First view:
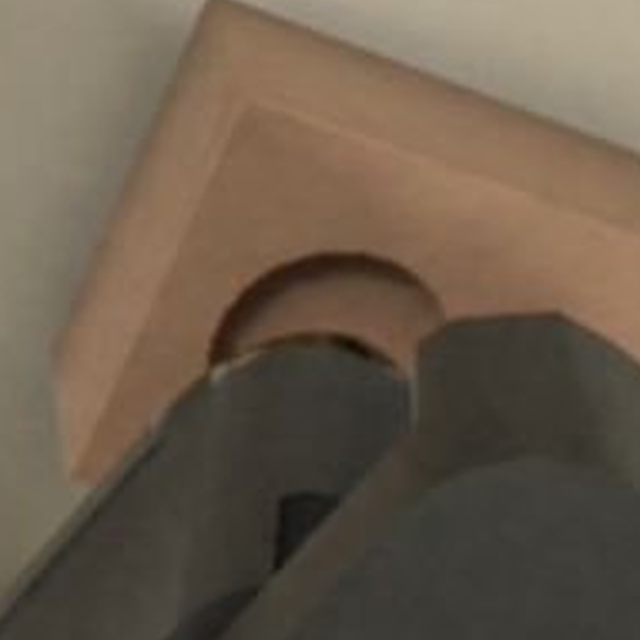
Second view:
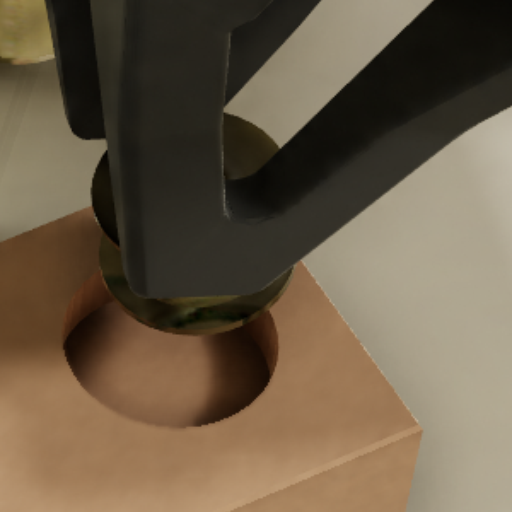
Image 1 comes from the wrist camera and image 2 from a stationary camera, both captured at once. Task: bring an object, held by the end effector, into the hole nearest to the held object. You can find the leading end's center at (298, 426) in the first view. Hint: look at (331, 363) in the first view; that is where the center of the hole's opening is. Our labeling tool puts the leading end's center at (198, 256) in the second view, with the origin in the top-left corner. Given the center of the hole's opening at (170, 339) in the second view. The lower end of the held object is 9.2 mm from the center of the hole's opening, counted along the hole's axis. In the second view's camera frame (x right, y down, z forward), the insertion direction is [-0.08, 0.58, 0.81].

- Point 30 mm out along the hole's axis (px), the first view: (392, 551)
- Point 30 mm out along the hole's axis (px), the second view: (199, 160)
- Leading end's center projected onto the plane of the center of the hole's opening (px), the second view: (189, 310)
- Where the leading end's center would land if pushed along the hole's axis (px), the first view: (282, 373)
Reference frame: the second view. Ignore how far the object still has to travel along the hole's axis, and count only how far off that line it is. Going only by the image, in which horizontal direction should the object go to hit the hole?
Leftward
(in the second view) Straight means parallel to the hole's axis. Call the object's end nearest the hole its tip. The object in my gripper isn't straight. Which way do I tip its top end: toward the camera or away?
Away from the camera.
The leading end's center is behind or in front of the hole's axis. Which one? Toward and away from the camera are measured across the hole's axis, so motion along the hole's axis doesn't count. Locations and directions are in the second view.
Behind
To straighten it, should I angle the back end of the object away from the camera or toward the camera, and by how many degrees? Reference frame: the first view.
Toward the camera, 8.9 degrees
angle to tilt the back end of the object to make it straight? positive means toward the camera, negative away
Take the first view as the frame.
+8.9°
